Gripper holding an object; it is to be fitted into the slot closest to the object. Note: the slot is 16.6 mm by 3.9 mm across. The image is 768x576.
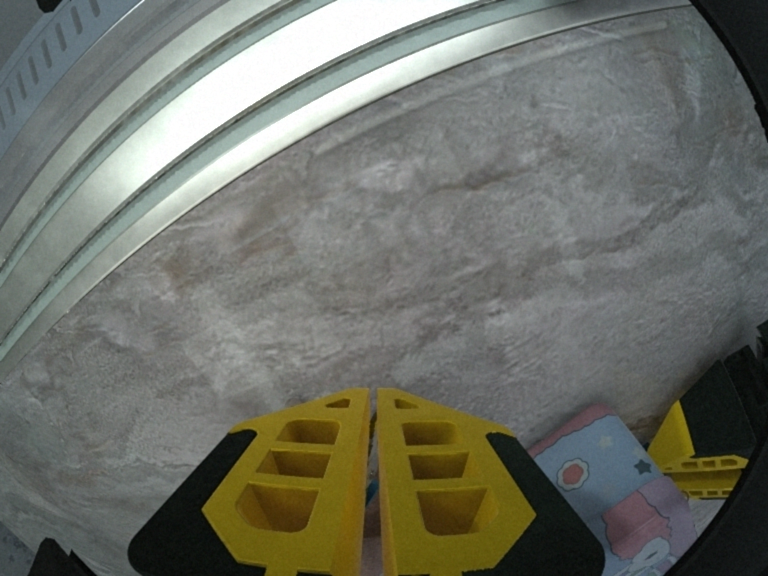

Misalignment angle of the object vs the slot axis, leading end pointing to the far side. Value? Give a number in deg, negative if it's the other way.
1

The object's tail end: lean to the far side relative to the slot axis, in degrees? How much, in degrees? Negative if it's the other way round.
-1

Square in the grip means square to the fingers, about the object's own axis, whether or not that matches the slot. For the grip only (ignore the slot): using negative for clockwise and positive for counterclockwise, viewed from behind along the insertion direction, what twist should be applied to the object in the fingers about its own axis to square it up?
25°

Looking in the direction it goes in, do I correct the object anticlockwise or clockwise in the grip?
anticlockwise

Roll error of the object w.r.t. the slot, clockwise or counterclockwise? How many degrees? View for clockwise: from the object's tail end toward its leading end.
0°

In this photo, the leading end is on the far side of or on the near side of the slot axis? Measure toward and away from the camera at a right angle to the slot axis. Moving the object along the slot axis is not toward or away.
far side
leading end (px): (366, 483)
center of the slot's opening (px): (363, 500)
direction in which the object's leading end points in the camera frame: [-0.11, 0.92, 0.37]
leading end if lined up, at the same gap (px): (365, 489)
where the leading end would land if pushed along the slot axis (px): (365, 493)
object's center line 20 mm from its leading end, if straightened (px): (373, 441)
